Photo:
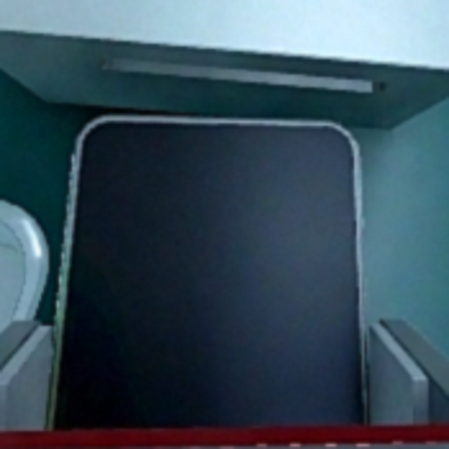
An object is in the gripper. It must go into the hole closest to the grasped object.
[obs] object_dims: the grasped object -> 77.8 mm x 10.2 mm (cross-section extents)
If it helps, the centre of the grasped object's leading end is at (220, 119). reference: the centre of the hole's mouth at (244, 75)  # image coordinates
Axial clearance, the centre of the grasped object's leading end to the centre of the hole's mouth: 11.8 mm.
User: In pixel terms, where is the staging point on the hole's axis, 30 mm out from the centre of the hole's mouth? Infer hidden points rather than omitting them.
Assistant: (234, 185)
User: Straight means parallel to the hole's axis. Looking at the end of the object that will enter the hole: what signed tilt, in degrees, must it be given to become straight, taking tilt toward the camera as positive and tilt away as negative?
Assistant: 3.7°
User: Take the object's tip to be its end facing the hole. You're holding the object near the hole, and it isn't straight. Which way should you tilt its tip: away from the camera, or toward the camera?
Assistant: toward
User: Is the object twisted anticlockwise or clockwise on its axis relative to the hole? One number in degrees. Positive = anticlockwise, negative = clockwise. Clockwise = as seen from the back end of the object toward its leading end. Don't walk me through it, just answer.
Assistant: -0.5
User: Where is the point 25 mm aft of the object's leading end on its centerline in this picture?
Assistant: (217, 210)
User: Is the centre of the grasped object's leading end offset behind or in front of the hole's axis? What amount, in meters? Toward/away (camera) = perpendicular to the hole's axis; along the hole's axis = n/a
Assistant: Can't tell exactly from this view: probably between 0.0020 m in front and 0.0120 m behind. I'd look again from closer, or from another side.
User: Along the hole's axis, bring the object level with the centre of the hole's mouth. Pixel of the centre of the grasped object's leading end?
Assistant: (224, 78)
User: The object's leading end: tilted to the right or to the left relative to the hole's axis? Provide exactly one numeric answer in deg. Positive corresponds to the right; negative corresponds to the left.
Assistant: -3.5
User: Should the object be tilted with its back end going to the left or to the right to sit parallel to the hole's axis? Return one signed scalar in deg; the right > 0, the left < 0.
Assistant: -3.5
